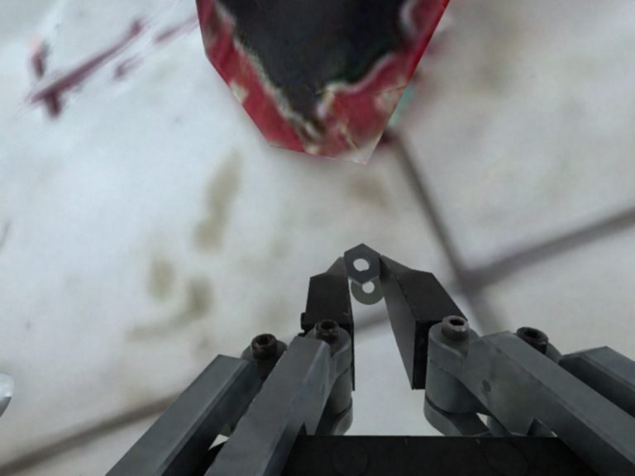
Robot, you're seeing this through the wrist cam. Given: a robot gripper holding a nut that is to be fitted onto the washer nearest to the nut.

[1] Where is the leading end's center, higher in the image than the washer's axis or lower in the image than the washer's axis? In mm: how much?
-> Higher, 8.7 mm
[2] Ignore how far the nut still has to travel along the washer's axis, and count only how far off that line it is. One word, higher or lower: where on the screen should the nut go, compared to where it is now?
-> lower
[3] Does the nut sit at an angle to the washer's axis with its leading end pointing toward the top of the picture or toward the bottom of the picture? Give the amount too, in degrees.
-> Down, 9 degrees
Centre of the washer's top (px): [368, 287]
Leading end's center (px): [360, 266]
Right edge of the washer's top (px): [386, 287]
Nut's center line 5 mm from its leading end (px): [361, 264]
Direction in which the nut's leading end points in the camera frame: [0.06, 0.30, 0.95]
